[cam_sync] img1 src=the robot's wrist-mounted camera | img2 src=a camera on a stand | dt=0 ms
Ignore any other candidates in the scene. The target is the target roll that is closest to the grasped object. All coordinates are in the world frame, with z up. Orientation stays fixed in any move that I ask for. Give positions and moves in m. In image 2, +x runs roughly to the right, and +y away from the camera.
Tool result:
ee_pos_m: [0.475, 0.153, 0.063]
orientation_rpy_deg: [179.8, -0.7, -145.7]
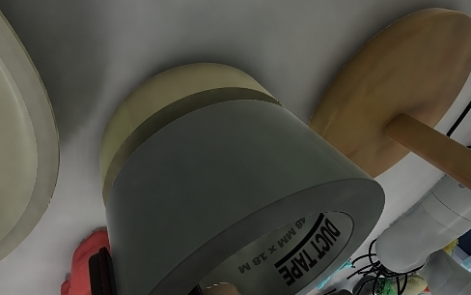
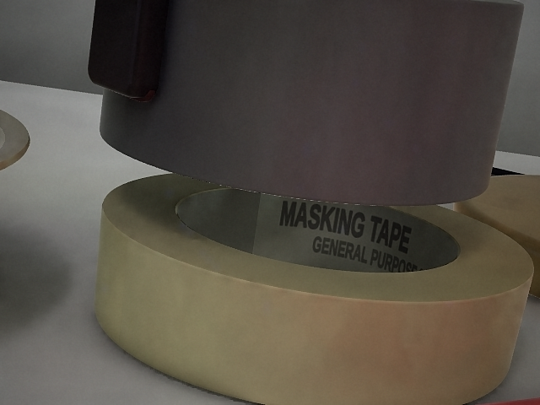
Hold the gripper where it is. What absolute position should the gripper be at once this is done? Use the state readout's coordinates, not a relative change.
[0.475, 0.153, 0.063]
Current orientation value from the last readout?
[179.8, -0.7, -145.7]
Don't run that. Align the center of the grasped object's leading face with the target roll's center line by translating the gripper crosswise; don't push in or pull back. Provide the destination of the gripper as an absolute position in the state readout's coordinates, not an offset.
[0.483, 0.147, 0.063]
